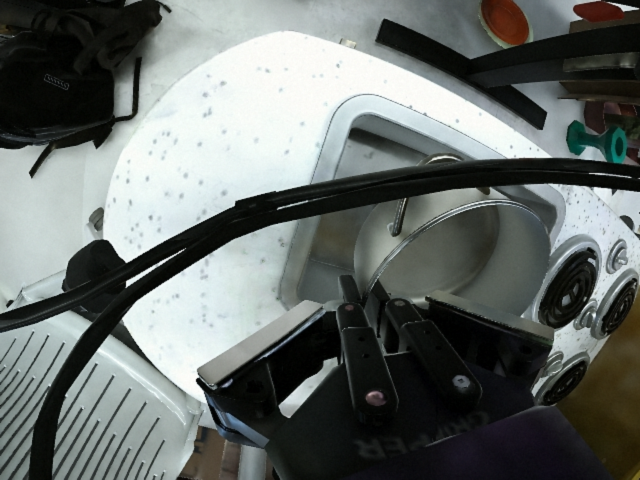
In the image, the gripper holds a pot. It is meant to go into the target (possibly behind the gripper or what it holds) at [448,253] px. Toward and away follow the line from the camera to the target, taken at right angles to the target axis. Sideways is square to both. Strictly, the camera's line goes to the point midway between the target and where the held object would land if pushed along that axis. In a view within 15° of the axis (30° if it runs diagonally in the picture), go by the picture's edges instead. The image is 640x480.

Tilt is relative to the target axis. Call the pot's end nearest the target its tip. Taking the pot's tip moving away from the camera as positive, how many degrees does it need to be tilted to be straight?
7°

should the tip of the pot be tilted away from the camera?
yes

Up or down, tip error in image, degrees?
Up 7°

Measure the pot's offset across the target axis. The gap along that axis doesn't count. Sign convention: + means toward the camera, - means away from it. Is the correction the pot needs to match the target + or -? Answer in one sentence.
The correction is -.
